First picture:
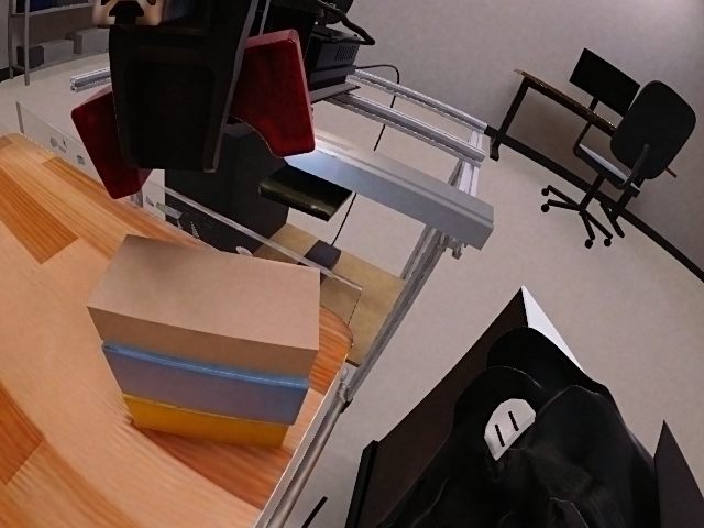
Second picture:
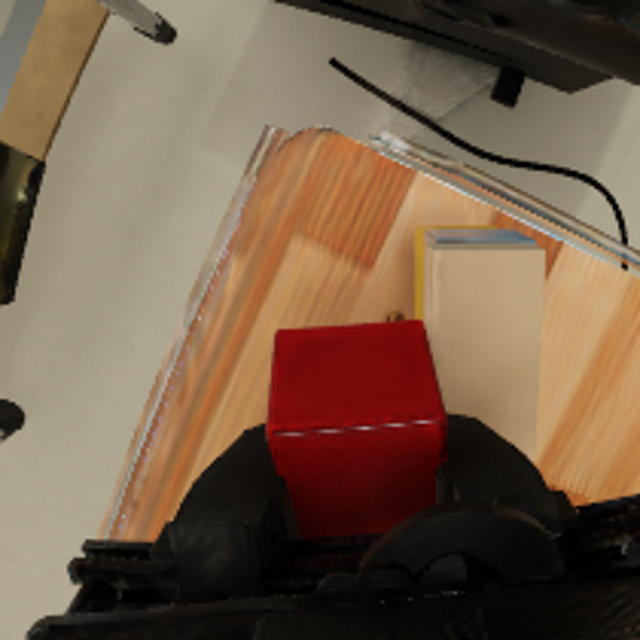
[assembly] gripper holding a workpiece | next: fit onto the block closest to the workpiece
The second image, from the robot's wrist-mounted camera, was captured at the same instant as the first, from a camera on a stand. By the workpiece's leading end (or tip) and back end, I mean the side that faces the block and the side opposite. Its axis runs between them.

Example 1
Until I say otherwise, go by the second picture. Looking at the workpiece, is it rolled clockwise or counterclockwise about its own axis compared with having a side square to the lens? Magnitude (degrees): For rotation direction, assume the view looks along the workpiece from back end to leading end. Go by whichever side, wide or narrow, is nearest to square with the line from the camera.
2° counterclockwise
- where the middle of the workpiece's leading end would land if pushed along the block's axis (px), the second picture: [360, 397]
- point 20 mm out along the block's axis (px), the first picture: [209, 224]
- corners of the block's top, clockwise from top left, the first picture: [127, 232], [321, 268], [320, 351], [84, 305]
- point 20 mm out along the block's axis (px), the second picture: [503, 390]
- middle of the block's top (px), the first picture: [208, 286]
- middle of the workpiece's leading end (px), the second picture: [361, 429]
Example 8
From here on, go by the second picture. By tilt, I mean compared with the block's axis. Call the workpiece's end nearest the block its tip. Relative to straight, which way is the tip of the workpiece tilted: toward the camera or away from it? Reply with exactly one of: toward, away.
toward
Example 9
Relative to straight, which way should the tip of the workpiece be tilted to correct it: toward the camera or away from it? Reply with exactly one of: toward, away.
away
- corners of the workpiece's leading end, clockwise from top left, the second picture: [273, 326], [423, 313], [430, 505], [313, 515]
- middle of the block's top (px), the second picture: [486, 365]
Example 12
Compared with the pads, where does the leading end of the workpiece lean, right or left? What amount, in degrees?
0°
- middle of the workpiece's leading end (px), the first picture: [213, 153]
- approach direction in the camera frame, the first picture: [-0.28, 0.72, 0.63]
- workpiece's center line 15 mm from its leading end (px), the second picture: [364, 478]
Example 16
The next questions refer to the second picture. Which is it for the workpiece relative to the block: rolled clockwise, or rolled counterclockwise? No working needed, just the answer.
counterclockwise
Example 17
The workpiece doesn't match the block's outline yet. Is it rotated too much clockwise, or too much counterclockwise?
It's rotated too much counterclockwise.
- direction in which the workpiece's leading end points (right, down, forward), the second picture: [-0.08, -0.45, 0.89]
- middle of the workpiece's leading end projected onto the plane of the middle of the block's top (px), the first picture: [209, 210]
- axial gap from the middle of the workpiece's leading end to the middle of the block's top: 21 mm
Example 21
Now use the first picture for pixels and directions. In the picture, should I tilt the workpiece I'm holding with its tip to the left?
Yes
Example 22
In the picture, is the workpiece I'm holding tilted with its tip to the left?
No
